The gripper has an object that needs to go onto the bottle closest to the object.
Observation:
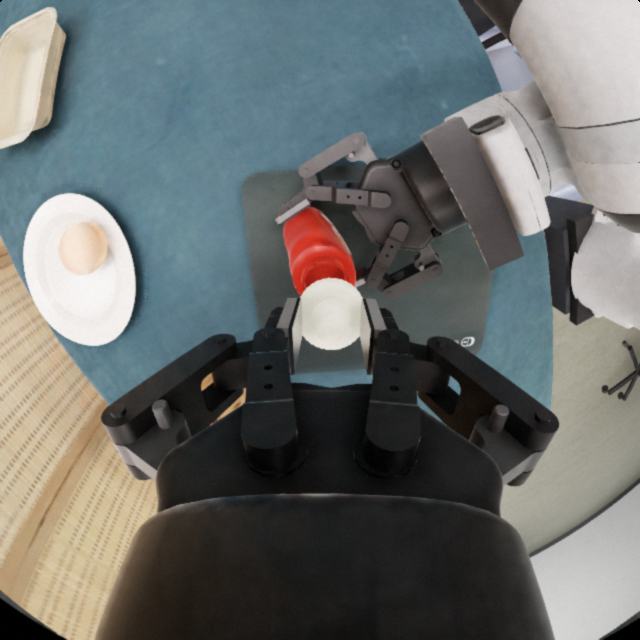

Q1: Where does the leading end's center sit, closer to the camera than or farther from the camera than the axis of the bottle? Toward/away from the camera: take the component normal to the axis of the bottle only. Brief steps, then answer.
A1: Leading end at [331, 311], bottle at [325, 283]
Gap along the axis ≈ 21.9 mm
Pushed straight on, it lands at [328, 297]
Its miss has a component of 14.1 px farther from the camera
Scale that way ≈ 1.49 px/mm
Offset = 14.1 / 1.49 = 9.5 mm
Answer: farther
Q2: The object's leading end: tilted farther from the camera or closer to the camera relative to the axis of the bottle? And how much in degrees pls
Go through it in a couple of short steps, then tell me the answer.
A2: Leading end at [331, 311]
30 mm back along its center line: [331, 323]
If it were straight, that would be at [336, 337]
The difference has a component of 13.0 px closer to the camera
At about 1.85 px/mm, that's 13.0 / 1.85 = 7.0 mm
Its back end leans asin(7.0 / 30) = 13° that way, so its leading end points farther from the camera
Answer: farther, 13°
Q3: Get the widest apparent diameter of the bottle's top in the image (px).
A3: 49 px
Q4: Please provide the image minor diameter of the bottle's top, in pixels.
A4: 45 px
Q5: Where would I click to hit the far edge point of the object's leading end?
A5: [337, 343]
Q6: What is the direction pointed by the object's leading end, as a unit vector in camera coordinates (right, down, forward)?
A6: [0.04, -0.22, 0.98]
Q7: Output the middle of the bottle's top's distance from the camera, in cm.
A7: 19.3 cm
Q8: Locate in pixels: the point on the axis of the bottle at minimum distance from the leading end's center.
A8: [327, 296]
